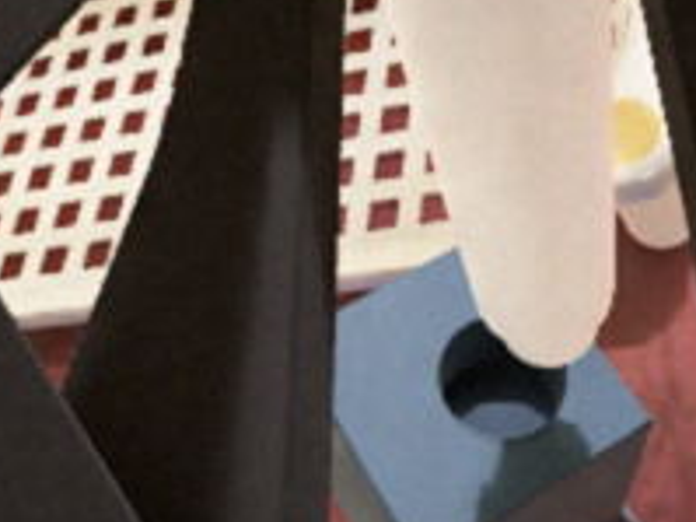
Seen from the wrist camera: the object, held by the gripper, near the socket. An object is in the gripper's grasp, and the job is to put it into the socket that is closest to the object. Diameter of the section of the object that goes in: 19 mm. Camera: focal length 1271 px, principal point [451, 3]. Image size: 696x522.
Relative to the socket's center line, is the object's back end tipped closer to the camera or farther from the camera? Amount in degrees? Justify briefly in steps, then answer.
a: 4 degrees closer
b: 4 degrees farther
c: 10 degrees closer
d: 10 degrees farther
If it were straight, the object would be seen about 28° from end-on
It's seen about 18° from end-on
Its back end leans 28 - 18 = 10° closer to the camera, so its leading end points farther from the camera
Answer: c

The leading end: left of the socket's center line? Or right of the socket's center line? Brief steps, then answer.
Leading end at [548, 316], socket at [502, 375]
Gap along the axis ≈ 24.3 mm
Pushed straight in, it lands at [535, 387]
Its miss has a component of 34.9 px right
Scale that way ≈ 6.28 px/mm
Offset = 34.9 / 6.28 = 5.6 mm
Answer: Right

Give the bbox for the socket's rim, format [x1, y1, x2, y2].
[437, 315, 567, 438]

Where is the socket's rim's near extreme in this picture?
[492, 437]

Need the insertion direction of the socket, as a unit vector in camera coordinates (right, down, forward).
[-0.02, 0.66, 0.75]

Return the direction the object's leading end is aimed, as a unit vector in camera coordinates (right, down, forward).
[0.11, 0.52, 0.84]

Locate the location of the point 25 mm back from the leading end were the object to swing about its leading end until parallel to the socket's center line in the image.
[564, 225]

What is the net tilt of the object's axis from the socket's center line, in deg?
12
